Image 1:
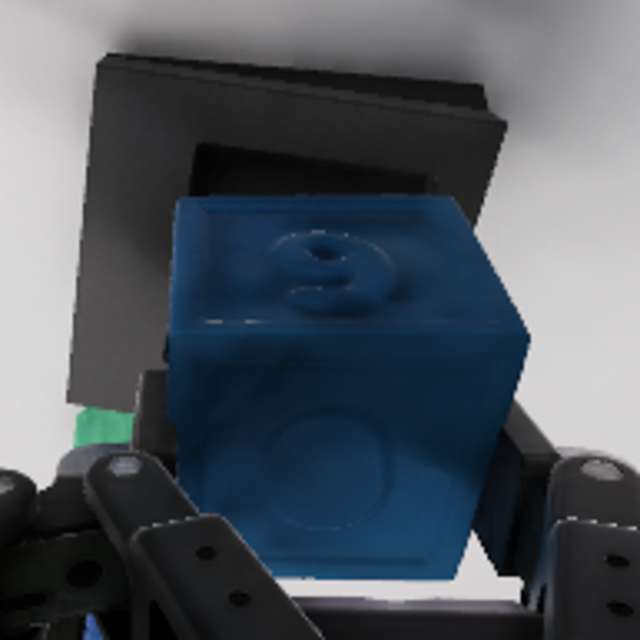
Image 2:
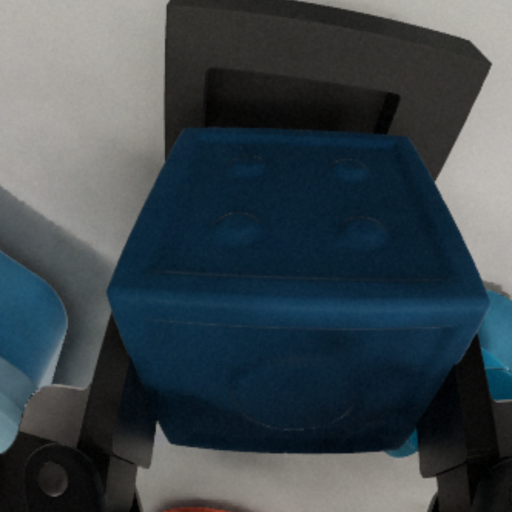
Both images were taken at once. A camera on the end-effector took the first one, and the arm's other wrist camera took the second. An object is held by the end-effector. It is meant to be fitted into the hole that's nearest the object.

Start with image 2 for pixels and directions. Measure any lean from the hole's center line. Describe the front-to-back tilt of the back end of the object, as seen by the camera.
Leaning toward the camera
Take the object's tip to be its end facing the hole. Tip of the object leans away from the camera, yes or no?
Yes
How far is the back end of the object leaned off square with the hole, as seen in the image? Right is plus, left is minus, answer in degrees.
-2°
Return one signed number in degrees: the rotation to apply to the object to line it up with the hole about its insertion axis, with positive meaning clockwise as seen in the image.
8
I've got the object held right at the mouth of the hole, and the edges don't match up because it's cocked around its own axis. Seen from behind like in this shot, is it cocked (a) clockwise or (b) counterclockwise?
b
